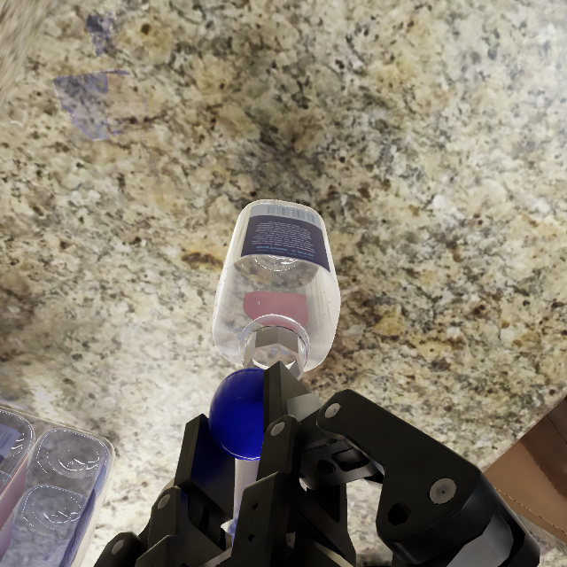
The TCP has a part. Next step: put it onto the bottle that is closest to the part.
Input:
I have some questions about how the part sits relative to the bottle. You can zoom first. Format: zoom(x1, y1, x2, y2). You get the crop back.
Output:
zoom(170, 290, 350, 470)
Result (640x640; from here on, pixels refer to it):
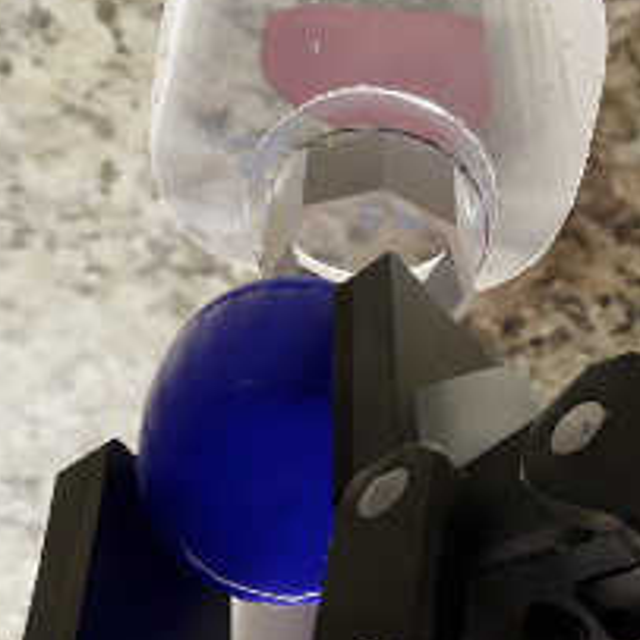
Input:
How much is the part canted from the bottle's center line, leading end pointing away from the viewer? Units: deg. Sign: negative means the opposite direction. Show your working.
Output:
Leading end at (299, 398)
20 mm back along its center line: (280, 493)
If it were straight, that would be at (289, 513)
The difference has a component of 18.1 px toward the viewer
At about 8.1 px/mm, that's 18.1 / 8.1 = 2.2 mm
Its rear end leans asin(2.2 / 20) = 6° that way, so its leading end points away from the viewer
Answer: 6
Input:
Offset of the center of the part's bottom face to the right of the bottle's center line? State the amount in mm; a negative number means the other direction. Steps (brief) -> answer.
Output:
Leading end at (299, 398), bottle at (368, 284)
Gap along the axis ≈ 25.1 mm
Pushed straight on, it lands at (310, 279)
Its miss has a component of 57.7 px to the left
Scale that way ≈ 8.19 px/mm
Offset = 57.7 / 8.19 = 7.0 mm
Answer: -7.0
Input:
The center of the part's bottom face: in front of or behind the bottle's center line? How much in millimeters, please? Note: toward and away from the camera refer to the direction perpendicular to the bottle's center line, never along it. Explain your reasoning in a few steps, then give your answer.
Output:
Leading end at (299, 398), bottle at (368, 284)
Gap along the axis ≈ 25.1 mm
Pushed straight on, it lands at (310, 279)
Its miss has a component of 1.0 px toward the viewer
Scale that way ≈ 7.04 px/mm
Offset = 1.0 / 7.04 = 0.1 mm
Answer: 0.1 mm in front
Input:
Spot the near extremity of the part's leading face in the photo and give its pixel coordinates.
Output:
(308, 270)
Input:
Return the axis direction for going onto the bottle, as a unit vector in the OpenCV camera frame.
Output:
[0.00, -0.38, 0.92]
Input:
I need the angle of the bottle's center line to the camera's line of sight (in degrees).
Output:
31
